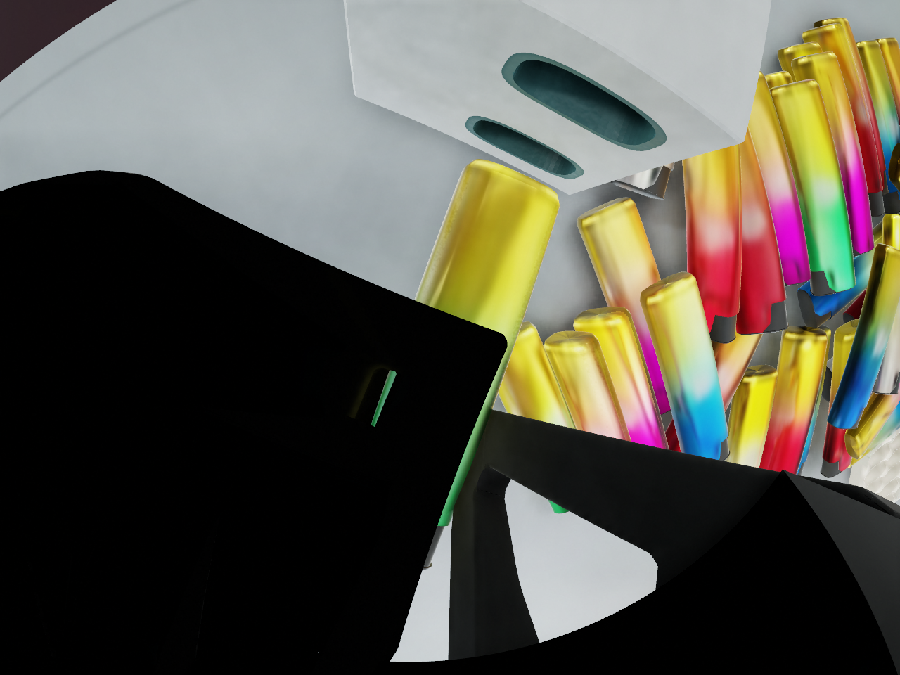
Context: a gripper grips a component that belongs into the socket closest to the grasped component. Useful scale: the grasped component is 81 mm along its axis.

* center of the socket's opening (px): (524, 148)
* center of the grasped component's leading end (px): (514, 178)
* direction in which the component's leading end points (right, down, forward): [0.33, -0.94, 0.04]
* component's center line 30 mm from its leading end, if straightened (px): (456, 312)
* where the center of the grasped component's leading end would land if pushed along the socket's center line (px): (530, 140)
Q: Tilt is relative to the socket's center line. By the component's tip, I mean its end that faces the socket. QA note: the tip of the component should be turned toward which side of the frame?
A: Right
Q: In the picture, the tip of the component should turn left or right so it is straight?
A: right
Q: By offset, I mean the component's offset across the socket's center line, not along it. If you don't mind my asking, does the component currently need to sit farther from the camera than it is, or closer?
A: farther
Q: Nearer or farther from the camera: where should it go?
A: farther
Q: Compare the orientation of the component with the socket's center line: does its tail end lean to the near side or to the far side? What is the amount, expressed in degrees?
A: near side, 7.1 deg
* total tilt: 8.1 deg
